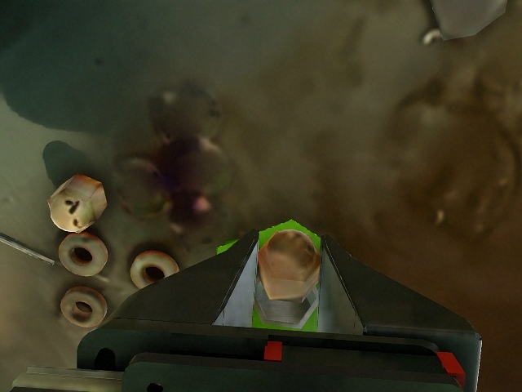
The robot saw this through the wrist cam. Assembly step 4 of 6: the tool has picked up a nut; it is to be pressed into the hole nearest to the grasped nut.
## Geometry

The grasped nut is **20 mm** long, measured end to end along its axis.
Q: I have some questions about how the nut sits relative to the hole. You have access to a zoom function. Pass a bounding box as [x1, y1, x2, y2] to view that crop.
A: [220, 210, 370, 360]
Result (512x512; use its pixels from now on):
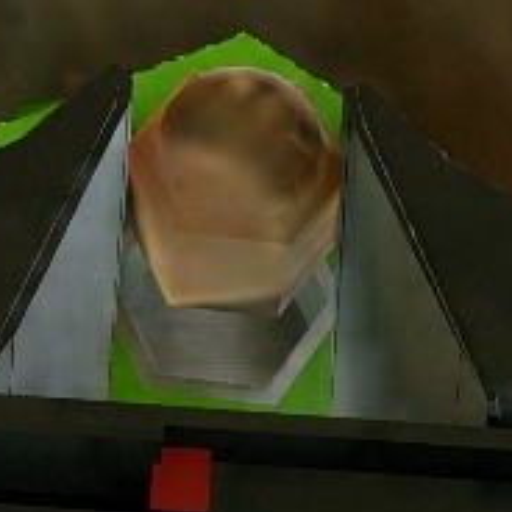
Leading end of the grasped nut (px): (230, 237)
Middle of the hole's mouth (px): (219, 288)

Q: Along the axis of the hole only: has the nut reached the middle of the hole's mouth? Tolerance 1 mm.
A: No
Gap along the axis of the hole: 13.7 mm
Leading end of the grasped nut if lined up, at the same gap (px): (227, 234)
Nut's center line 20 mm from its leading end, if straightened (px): (243, 144)
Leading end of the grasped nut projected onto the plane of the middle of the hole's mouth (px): (222, 291)

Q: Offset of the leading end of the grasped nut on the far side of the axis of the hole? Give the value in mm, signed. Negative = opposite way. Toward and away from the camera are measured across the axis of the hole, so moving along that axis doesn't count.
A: -0.2

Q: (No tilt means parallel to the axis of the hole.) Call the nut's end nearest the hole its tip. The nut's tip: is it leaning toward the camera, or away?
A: toward

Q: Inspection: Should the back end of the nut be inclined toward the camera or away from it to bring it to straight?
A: The back end should be inclined 8.1° toward the camera.
